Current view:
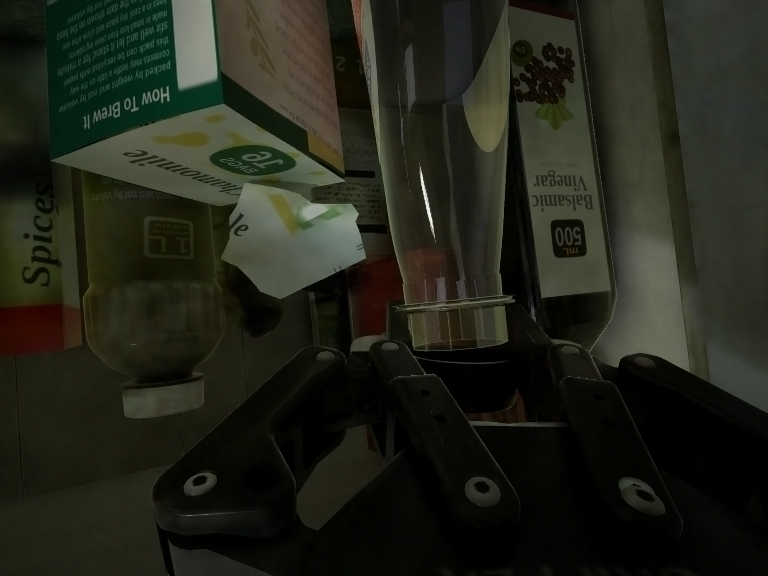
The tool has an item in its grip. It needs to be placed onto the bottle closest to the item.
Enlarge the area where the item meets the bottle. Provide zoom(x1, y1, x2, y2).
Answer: zoom(340, 260, 540, 460)
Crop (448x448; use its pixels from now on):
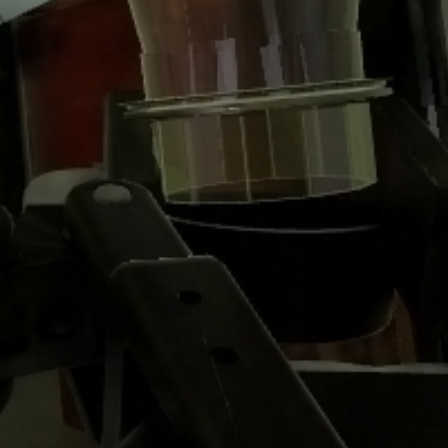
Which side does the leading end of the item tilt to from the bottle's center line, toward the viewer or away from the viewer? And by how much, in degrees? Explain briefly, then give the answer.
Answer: Leading end at (265, 208)
10 mm back along its center line: (263, 270)
If it were straight, that would be at (271, 271)
The difference has a component of 0.4 px away from the viewer
At about 1.18 px/mm, that's 0.4 / 1.18 = 0.3 mm
Its rear end leans asin(0.3 / 10) = 2° that way, so its leading end points toward the viewer
Answer: 2° toward
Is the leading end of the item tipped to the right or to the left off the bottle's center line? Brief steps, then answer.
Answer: Leading end at (265, 208)
10 mm back along its center line: (263, 270)
If it were straight, that would be at (271, 271)
The difference has a component of 8.0 px to the left
At about 6.39 px/mm, that's 8.0 / 6.39 = 1.3 mm
Its rear end leans asin(1.3 / 10) = 7° that way, so its leading end points to the right
Answer: Right
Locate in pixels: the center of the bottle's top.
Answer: (262, 189)
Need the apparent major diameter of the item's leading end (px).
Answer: 261
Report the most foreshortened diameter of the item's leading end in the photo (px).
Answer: 41
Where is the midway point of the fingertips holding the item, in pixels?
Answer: (247, 139)
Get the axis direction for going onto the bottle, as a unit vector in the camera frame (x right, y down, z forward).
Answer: [-0.09, -0.99, 0.04]
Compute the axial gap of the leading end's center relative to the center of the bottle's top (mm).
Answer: 3.0
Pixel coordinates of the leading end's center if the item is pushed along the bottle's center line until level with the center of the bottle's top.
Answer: (263, 189)
